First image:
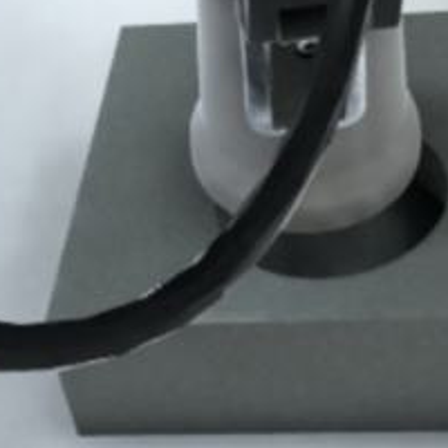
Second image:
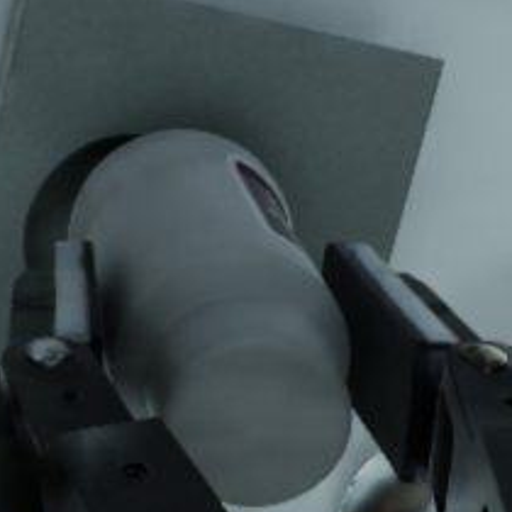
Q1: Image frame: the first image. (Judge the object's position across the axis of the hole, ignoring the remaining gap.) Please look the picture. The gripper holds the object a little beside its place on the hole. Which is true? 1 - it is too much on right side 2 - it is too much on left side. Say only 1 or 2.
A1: 2
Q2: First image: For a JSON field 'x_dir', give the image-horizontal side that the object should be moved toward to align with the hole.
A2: right
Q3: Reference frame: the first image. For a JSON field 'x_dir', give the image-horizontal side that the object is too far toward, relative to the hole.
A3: left
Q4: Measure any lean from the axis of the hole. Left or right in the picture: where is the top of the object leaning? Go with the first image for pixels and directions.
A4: Right
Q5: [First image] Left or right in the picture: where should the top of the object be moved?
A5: Left
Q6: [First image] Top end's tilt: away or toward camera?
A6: toward
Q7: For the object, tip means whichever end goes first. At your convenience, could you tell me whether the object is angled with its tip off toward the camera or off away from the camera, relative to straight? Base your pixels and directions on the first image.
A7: Away
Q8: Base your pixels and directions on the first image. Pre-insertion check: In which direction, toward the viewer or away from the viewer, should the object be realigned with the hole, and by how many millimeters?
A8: Toward the viewer, 8.6 mm
